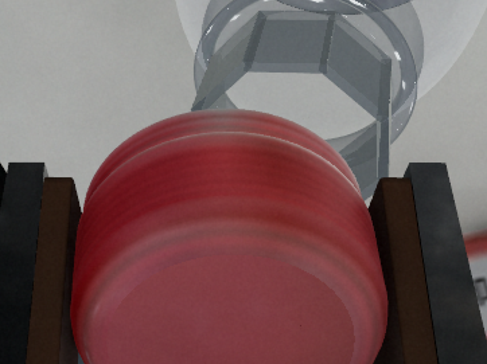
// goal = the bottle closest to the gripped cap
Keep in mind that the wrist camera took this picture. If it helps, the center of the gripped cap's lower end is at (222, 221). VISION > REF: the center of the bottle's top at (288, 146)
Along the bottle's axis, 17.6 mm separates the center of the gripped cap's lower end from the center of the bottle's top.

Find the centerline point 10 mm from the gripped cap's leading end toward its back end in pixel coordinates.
(226, 284)

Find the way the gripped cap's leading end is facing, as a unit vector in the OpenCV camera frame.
[0.01, -0.51, 0.86]

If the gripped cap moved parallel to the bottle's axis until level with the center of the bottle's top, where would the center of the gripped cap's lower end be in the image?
(247, 133)

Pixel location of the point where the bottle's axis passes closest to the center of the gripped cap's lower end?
(269, 236)
